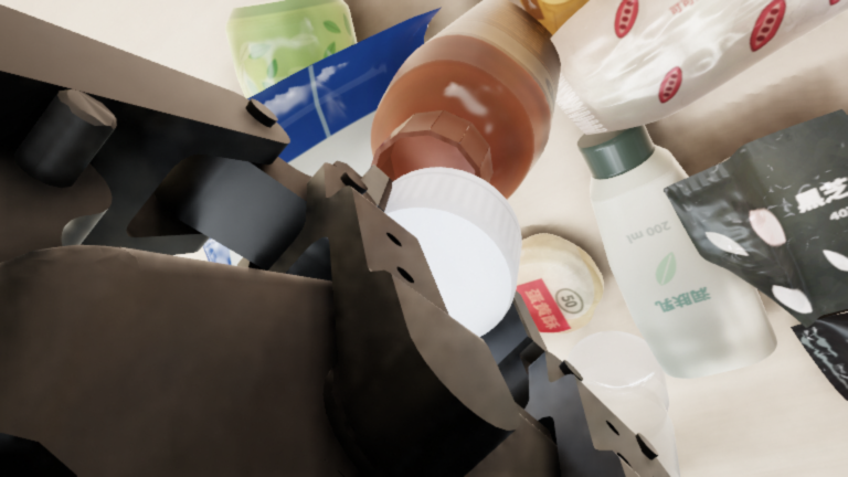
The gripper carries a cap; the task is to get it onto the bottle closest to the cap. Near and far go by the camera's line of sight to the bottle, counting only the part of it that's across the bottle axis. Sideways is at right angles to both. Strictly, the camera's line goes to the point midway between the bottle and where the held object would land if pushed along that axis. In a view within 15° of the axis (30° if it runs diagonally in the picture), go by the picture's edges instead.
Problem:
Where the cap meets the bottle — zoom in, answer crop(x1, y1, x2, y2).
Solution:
crop(310, 80, 620, 390)
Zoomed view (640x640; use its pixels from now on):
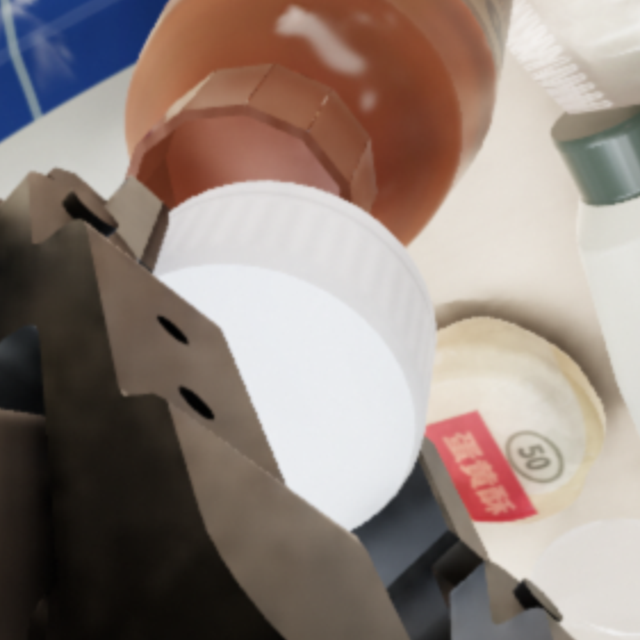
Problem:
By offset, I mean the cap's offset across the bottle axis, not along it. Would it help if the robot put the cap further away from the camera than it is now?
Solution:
No
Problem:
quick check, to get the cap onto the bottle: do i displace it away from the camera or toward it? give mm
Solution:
toward the camera, 1 mm
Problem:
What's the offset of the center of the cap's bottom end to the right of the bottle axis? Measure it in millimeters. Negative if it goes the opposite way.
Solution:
11
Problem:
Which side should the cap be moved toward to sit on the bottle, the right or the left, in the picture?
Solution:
left
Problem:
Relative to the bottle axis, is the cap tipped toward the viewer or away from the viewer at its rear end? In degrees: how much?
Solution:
1° toward
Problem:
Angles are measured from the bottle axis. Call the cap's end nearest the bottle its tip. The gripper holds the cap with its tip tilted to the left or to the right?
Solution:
The tip is tilted to the left.
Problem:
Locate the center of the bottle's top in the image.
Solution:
(235, 222)
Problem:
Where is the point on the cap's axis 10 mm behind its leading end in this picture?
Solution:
(262, 364)
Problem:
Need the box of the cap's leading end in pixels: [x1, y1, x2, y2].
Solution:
[127, 176, 436, 450]
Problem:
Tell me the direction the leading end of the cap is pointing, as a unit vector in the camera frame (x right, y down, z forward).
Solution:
[0.21, -0.49, 0.84]
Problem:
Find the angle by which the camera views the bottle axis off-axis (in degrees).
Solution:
29
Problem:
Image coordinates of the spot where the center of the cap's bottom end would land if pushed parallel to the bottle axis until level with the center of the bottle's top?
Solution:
(303, 266)
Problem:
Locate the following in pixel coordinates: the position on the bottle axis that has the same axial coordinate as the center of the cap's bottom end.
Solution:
(204, 275)
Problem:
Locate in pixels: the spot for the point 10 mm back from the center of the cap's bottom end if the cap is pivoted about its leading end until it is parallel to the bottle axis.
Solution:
(259, 364)
